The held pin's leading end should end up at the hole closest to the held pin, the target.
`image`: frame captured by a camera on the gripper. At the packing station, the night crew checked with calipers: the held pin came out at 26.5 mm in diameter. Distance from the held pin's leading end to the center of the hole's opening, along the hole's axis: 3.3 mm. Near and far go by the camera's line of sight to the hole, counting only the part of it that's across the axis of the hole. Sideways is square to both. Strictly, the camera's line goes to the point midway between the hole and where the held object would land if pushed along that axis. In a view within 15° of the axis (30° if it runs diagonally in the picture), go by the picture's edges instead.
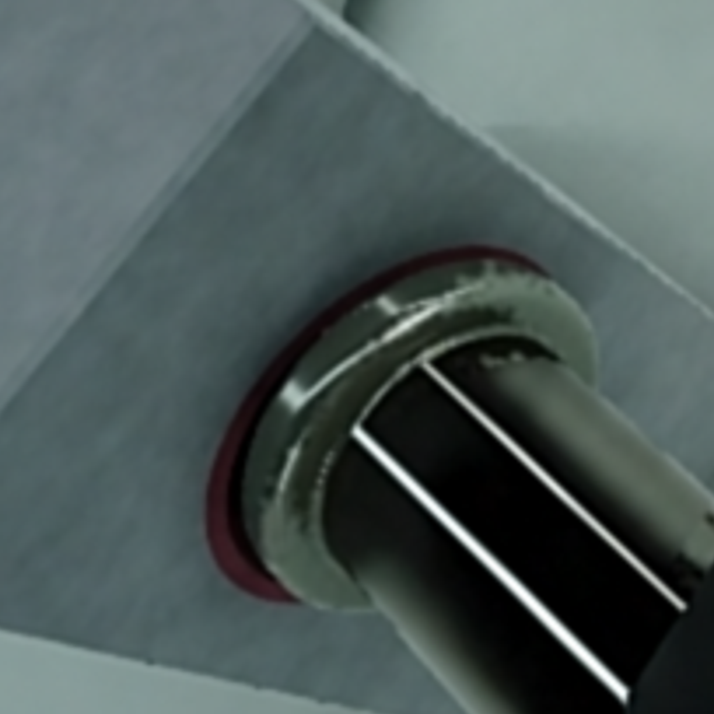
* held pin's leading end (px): (413, 421)
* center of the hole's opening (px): (398, 429)
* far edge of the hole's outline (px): (473, 501)
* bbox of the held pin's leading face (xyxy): [235, 252, 570, 581]
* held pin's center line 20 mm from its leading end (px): (591, 601)
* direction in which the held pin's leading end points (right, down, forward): [-0.66, -0.49, 0.58]
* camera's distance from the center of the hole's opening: 13.2 cm
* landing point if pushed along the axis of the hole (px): (385, 394)
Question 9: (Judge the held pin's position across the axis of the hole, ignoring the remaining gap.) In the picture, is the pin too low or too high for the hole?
It's too high in the picture.
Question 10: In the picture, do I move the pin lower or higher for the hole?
Move it lower in the picture.
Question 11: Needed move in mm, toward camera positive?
-4.1 mm
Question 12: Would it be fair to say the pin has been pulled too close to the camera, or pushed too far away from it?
pulled
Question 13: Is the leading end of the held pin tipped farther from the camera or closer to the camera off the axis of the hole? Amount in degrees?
farther, 3 degrees
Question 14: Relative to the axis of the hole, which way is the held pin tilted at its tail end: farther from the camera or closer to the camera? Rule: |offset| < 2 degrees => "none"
closer
